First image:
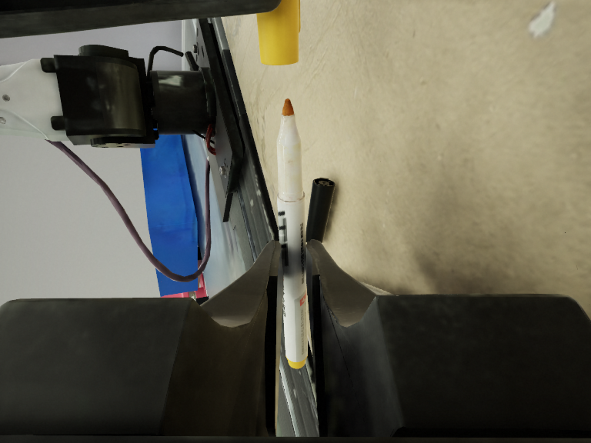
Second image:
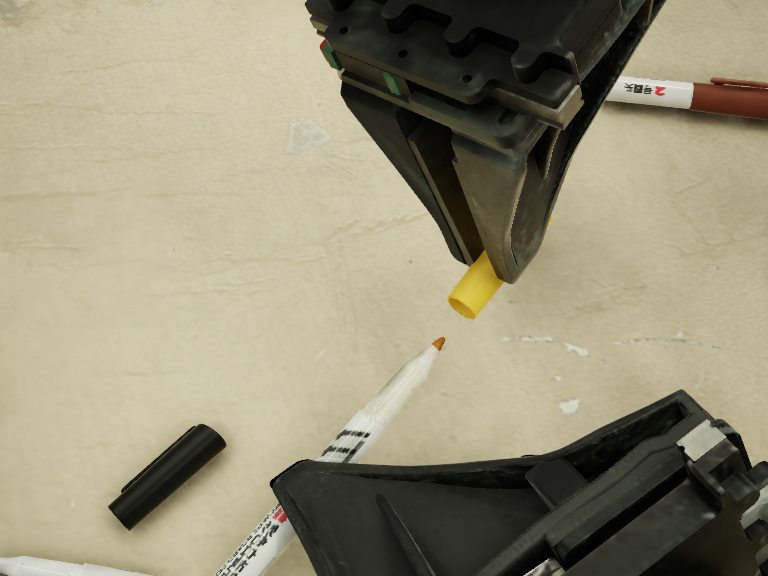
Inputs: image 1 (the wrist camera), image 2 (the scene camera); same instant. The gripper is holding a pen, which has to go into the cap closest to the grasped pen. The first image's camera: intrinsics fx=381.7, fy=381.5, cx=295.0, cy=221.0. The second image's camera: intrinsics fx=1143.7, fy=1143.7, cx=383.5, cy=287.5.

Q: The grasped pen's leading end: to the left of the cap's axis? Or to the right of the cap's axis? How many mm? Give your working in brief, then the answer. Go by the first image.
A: Leading end at [287, 98], cap at [279, 61]
Gap along the axis ≈ 10.3 mm
Pushed straight in, it lands at [286, 61]
Its miss has a component of 6.2 px to the right
Scale that way ≈ 3.54 px/mm
Offset = 6.2 / 3.54 = 1.8 mm
Answer: Right, 1.8 mm
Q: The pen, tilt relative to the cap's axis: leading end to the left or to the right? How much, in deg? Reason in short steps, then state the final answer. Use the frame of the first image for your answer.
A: Leading end at [287, 98]
50 mm back along its center line: [292, 231]
If it were straight, that would be at [293, 236]
The difference has a component of 1.1 px to the left
At about 2.69 px/mm, that's 1.1 / 2.69 = 0.4 mm
Its tail end leans asin(0.4 / 50) = 0° that way
Answer: 0°
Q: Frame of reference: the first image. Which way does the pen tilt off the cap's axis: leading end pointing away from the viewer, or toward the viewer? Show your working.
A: Leading end at [287, 98]
50 mm back along its center line: [292, 231]
If it were straight, that would be at [293, 236]
The difference has a component of 4.9 px away from the viewer
At about 1.54 px/mm, that's 4.9 / 1.54 = 3.2 mm
Its tail end leans asin(3.2 / 50) = 4° that way, so its leading end points toward the viewer
Answer: Toward
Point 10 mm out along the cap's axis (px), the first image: [281, 97]
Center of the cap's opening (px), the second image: [461, 308]
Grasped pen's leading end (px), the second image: [444, 337]
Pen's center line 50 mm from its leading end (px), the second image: [336, 462]
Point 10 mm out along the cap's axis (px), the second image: [441, 333]
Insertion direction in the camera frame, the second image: [0.60, -0.75, 0.28]
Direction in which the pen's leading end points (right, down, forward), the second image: [0.65, -0.72, 0.25]
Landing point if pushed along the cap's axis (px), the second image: [464, 311]
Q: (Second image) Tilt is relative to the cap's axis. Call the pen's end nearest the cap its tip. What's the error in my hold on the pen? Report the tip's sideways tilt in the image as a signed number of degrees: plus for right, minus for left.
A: 3°
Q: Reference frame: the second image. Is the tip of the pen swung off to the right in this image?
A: Yes.
